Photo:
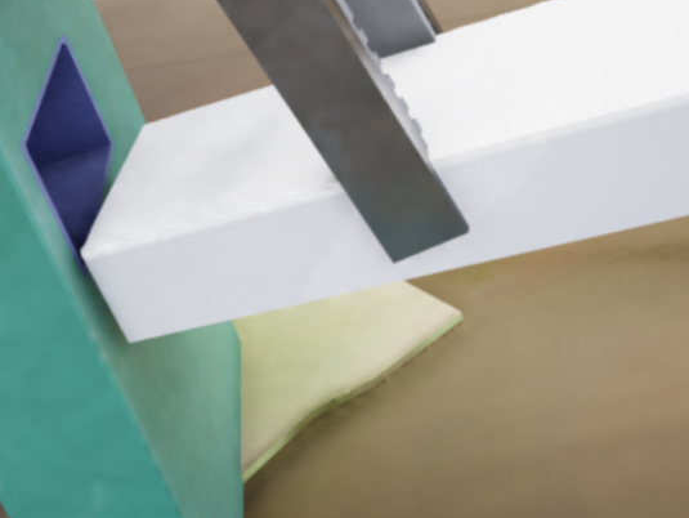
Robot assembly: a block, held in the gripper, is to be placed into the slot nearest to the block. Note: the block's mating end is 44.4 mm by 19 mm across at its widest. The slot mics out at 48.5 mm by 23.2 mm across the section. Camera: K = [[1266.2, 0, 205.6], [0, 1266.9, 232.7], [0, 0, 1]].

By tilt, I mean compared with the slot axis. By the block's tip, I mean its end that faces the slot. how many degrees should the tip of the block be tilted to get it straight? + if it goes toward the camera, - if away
+10.2°
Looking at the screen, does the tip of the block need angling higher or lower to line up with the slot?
Lower
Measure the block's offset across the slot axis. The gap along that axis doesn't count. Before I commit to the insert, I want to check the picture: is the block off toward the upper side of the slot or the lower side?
It's off toward the lower side in the picture.
